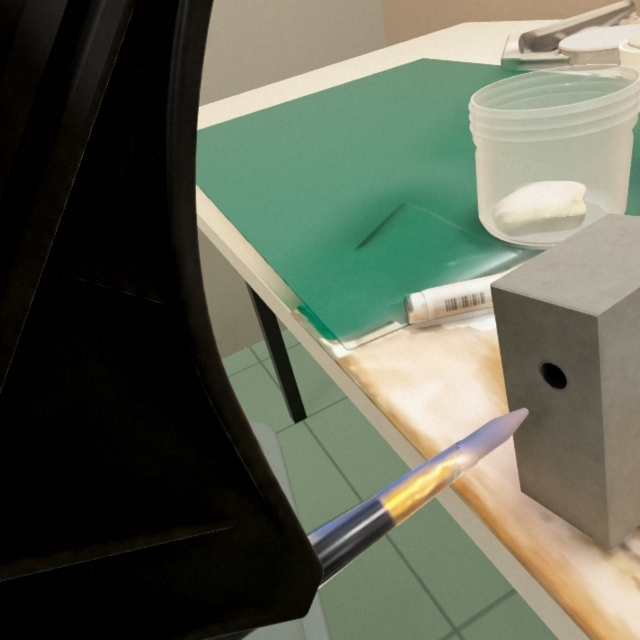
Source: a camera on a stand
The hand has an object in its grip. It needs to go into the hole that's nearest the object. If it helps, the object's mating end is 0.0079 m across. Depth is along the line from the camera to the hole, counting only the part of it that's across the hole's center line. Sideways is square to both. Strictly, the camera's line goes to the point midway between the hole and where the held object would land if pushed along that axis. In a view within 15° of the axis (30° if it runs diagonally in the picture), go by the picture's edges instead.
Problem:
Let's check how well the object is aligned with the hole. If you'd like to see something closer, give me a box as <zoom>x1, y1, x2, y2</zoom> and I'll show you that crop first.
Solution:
<zoom>390, 310, 590, 510</zoom>
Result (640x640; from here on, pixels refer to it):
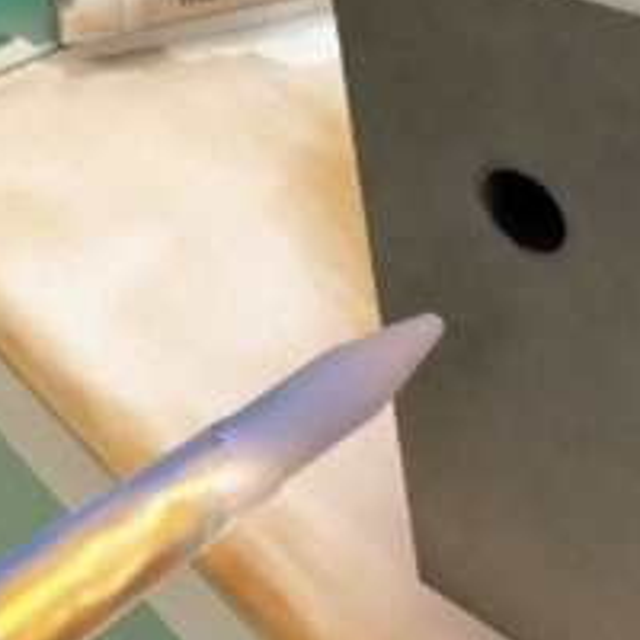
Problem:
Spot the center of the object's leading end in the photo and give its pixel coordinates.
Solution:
(435, 322)
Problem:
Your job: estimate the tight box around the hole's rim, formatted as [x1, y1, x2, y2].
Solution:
[482, 168, 566, 254]
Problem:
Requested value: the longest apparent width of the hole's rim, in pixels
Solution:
102 px
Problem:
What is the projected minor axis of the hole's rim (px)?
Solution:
60 px
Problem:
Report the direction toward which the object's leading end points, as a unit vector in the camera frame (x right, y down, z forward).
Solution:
[0.83, -0.44, 0.33]
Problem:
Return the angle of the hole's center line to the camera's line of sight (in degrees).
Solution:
53 deg
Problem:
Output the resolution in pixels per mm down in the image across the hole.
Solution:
12.1
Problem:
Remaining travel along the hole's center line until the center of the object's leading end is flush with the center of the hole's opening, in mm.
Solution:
12.1 mm
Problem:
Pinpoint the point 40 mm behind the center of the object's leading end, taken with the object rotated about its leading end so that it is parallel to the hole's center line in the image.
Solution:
(83, 579)
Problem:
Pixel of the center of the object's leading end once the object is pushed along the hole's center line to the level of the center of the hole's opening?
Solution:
(529, 254)
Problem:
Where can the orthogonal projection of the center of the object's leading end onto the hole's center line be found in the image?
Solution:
(428, 279)
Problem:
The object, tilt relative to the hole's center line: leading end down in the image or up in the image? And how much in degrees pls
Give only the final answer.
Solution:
Down, 1 deg
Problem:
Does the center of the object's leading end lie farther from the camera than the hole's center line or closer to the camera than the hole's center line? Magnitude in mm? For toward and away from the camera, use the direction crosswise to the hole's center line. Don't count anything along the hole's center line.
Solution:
Farther, 3.4 mm
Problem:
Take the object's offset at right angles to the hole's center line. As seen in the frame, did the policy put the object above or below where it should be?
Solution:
Below
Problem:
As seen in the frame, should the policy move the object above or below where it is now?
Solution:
Above
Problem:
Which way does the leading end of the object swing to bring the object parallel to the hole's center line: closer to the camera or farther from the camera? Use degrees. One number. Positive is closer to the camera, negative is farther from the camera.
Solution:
-1
